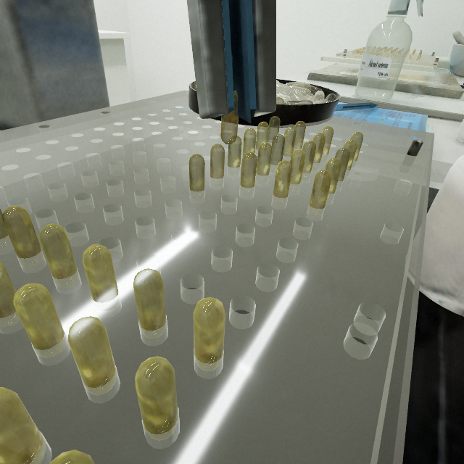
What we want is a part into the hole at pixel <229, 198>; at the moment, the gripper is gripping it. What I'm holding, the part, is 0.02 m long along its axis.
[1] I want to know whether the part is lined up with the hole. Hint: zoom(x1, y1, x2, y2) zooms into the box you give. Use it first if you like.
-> zoom(170, 100, 320, 250)
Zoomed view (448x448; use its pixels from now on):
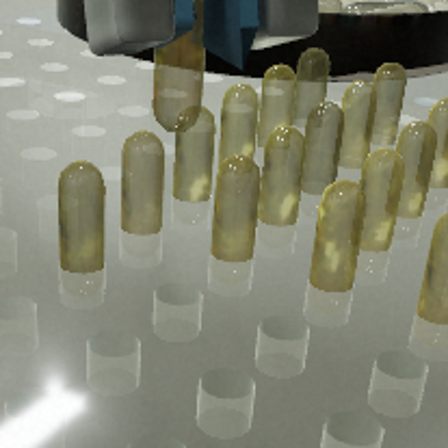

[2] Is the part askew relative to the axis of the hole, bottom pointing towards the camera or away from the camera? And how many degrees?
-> 3 deg away

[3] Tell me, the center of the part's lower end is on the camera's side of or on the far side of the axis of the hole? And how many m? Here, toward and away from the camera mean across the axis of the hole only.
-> 0.0085 m to the far side

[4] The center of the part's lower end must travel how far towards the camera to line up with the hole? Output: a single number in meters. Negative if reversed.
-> 0.0085

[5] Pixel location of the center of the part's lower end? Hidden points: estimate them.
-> (175, 131)

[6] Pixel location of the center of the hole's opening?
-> (178, 294)

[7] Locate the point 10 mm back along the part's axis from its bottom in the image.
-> (180, 52)

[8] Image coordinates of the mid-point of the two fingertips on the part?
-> (197, 37)

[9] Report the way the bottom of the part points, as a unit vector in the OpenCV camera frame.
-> [-0.06, 0.80, 0.60]

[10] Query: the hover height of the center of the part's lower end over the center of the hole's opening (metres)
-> 0.0188

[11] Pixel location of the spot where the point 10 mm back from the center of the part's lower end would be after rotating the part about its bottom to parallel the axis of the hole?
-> (179, 51)

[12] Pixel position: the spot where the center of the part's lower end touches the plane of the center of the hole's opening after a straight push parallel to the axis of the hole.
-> (169, 265)
